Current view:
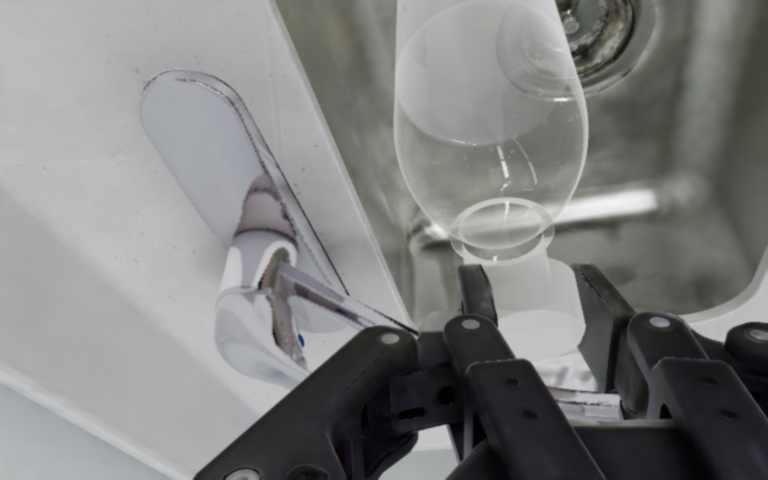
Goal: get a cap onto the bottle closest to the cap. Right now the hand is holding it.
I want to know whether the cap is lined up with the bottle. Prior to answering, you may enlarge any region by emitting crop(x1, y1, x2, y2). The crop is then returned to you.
crop(410, 160, 630, 380)
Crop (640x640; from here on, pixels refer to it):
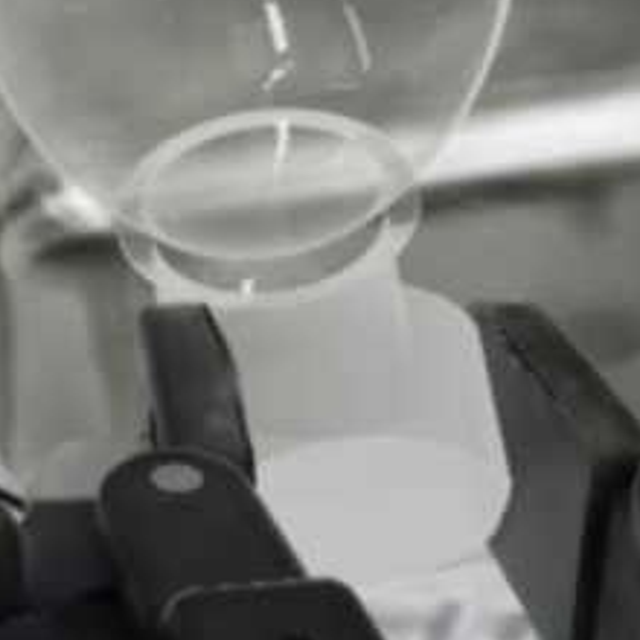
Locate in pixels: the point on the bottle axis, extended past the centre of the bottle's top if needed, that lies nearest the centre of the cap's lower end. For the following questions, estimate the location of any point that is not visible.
[287, 373]
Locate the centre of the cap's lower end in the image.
[332, 365]
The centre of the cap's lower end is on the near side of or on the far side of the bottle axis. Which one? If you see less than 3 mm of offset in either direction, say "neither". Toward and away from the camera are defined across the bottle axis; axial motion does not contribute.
neither
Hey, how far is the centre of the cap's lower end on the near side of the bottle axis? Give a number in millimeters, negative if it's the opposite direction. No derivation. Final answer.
+0.5
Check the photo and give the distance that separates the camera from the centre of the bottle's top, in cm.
18.8 cm
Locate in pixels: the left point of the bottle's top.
[118, 244]
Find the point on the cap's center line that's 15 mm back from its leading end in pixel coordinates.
[351, 494]
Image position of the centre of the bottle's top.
[267, 224]
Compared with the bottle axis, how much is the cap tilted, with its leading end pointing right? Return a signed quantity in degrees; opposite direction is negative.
0
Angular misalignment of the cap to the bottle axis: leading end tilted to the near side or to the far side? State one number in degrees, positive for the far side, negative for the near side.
-1
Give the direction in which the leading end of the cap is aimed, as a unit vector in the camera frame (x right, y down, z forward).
[0.03, -0.79, 0.61]
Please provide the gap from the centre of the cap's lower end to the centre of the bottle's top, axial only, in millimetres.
19.8 mm
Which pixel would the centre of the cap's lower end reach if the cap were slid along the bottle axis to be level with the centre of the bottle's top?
[309, 215]
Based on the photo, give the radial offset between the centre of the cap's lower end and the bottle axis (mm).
4.7 mm
